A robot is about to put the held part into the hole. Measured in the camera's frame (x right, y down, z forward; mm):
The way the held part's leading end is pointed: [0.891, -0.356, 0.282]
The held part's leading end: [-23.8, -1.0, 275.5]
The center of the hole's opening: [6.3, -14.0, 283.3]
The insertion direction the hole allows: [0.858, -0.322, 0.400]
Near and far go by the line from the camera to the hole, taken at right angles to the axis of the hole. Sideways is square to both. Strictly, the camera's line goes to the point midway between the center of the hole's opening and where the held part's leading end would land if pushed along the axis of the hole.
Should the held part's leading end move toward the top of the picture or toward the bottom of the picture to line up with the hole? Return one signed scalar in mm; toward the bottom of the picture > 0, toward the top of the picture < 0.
-2
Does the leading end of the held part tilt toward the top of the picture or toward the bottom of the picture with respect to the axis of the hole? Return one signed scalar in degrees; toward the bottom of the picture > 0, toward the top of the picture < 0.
-1
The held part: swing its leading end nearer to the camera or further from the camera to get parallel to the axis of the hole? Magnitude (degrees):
further, 7°
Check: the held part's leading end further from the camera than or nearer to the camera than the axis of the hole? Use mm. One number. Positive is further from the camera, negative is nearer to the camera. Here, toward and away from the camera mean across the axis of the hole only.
6
